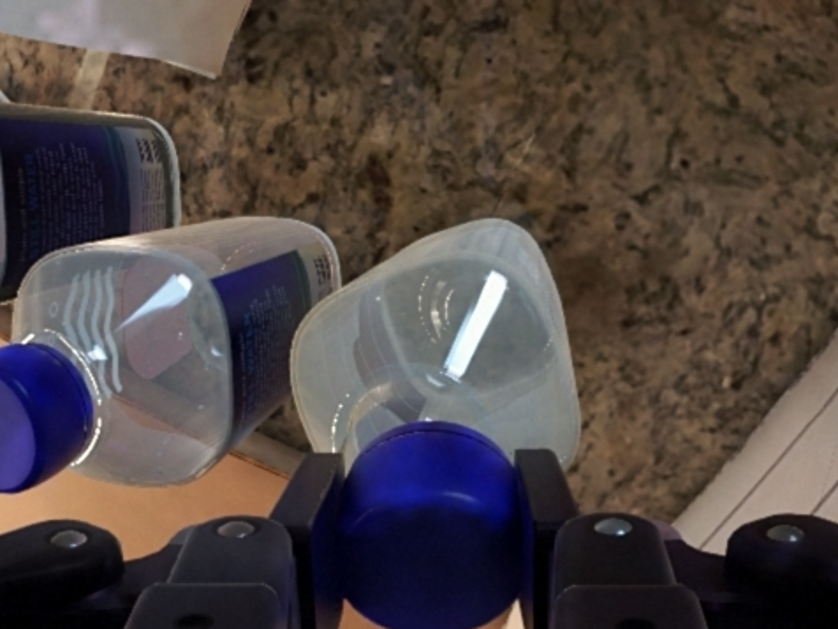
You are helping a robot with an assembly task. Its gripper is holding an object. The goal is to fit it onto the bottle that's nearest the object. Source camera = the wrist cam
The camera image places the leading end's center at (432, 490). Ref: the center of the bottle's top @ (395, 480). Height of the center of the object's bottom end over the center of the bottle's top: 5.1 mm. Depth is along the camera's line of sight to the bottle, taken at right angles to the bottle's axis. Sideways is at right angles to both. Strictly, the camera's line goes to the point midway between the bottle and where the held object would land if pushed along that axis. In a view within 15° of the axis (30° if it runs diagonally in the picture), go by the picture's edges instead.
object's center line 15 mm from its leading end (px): (431, 546)
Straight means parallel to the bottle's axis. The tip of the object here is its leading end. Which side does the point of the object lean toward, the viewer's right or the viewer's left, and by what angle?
The viewer's left, 10°
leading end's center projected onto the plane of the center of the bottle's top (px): (436, 479)
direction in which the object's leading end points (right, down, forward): [0.02, -0.30, 0.95]
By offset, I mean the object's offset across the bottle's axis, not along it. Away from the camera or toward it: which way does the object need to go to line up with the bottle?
away
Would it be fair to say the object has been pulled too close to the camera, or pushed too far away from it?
pulled
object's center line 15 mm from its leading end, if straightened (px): (419, 529)
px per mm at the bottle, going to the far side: 5.1
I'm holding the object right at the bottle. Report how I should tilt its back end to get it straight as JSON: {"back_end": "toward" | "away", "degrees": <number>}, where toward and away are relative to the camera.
{"back_end": "toward", "degrees": 9}
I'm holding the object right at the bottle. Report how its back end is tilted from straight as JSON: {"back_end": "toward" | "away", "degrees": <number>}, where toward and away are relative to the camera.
{"back_end": "away", "degrees": 9}
